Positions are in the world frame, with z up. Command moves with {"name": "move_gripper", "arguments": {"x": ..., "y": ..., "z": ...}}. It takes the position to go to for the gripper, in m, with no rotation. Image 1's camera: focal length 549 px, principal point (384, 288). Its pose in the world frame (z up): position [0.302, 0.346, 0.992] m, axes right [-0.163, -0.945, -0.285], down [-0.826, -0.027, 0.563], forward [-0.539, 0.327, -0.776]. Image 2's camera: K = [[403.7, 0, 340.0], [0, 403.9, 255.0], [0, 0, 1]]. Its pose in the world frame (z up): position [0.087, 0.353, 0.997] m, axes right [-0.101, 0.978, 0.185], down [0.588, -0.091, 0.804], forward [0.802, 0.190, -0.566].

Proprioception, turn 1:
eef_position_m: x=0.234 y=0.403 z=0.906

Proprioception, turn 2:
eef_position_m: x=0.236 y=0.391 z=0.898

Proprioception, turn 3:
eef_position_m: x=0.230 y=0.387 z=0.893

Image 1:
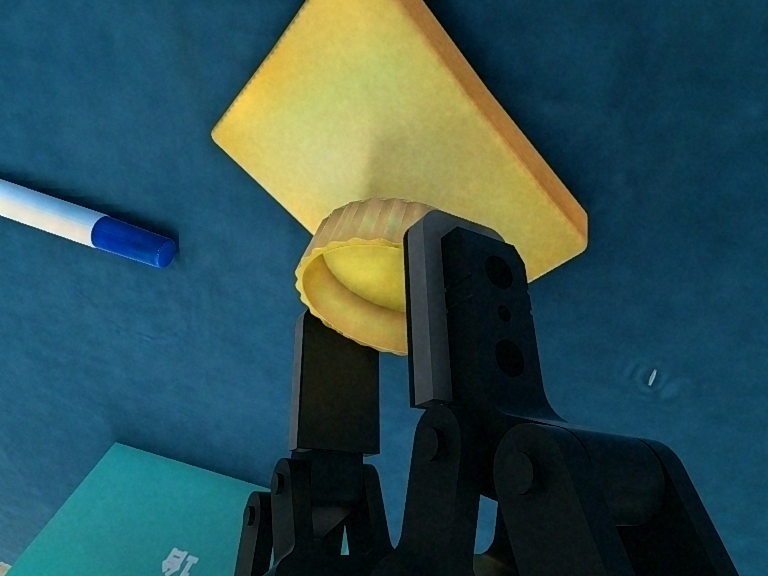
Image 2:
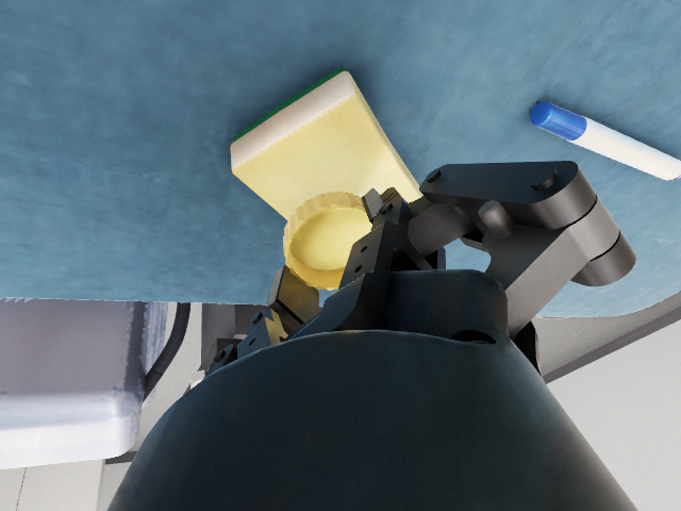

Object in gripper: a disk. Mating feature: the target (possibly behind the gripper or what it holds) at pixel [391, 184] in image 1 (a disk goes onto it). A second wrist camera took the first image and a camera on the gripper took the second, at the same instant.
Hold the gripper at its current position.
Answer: {"name": "move_gripper", "arguments": {"x": 0.230, "y": 0.387, "z": 0.893}}
